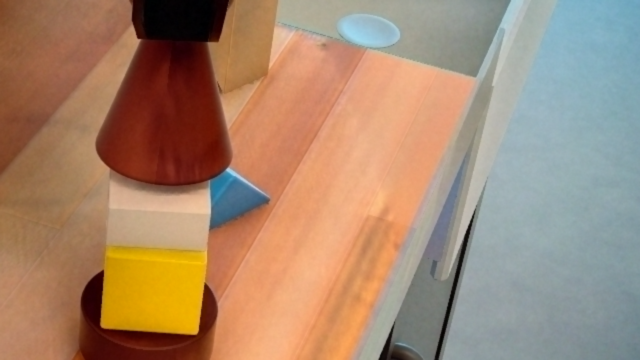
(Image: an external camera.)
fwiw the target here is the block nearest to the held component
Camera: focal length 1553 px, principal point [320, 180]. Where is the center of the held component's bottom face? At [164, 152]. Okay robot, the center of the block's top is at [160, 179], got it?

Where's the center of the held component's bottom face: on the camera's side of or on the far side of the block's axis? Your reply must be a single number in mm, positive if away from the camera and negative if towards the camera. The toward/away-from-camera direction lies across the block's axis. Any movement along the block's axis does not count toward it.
9.7
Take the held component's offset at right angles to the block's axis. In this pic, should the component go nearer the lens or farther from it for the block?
Nearer
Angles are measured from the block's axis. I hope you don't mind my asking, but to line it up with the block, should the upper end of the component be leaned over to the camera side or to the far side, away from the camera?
Camera side
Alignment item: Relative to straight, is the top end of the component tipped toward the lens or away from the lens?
The top end is tipped 5.8° away from the lens.
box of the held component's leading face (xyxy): [94, 119, 232, 188]
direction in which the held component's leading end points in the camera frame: [-0.13, 0.86, 0.50]
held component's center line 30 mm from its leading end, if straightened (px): [172, 64]
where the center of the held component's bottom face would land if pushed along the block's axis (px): [163, 159]
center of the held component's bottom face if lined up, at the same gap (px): [160, 172]
